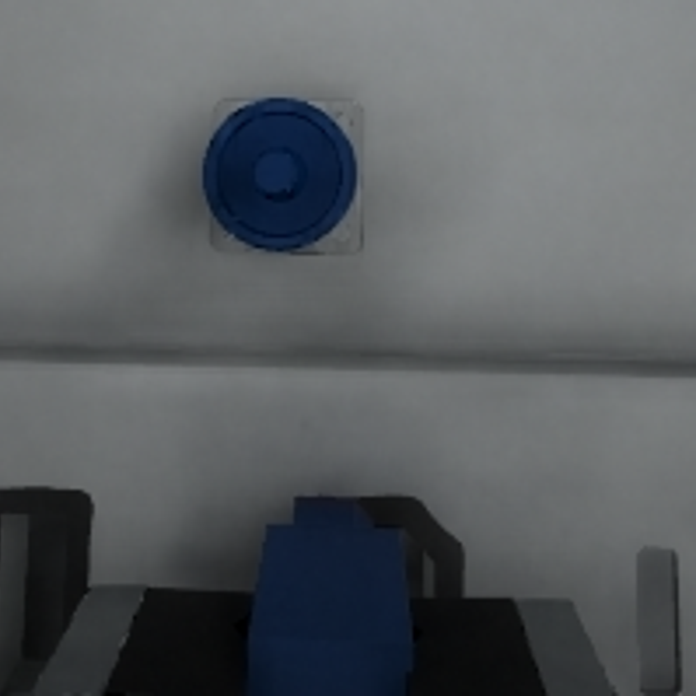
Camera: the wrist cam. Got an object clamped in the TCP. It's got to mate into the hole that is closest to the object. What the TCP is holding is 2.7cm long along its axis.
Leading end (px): (332, 580)
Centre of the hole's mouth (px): (386, 620)
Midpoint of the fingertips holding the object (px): (329, 666)
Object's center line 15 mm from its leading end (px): (329, 678)
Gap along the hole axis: 1 mm
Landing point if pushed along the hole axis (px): (332, 575)
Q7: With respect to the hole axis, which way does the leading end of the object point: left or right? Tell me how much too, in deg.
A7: Right, 1 deg
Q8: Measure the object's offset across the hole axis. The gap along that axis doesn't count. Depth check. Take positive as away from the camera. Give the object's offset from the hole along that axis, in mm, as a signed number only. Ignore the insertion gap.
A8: -5
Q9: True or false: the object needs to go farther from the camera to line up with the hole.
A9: True
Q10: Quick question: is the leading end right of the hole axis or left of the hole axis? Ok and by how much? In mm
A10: Left, 5 mm
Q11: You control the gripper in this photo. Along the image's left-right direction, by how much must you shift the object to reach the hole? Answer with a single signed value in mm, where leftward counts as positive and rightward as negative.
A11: -5 mm
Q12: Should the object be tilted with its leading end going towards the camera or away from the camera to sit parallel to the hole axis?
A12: Away
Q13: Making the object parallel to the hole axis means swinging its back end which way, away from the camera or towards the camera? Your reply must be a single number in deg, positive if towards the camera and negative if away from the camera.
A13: 7
